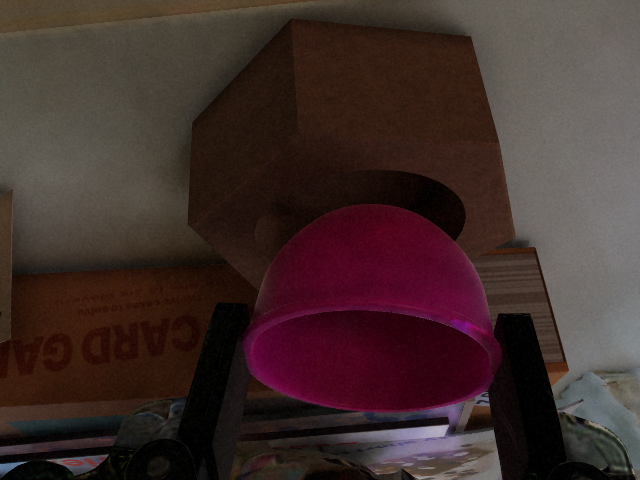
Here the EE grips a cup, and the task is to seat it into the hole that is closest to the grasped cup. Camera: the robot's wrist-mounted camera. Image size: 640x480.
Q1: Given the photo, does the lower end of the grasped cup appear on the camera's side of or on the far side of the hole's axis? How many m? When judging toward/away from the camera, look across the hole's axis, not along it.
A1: camera's side, 0.0032 m
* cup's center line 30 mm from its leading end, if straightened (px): (387, 353)

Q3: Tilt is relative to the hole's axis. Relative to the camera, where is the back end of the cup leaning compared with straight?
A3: Toward the camera

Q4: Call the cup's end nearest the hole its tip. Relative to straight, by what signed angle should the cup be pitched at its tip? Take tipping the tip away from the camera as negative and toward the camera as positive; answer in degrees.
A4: +5°
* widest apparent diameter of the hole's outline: 211 px
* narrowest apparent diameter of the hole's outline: 108 px
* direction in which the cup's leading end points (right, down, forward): [0.08, -0.82, 0.56]
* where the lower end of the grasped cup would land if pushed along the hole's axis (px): (371, 225)
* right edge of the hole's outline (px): (465, 220)
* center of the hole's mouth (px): (360, 232)

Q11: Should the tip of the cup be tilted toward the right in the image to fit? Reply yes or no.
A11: no
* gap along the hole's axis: 0.0052 m
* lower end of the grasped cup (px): (373, 242)
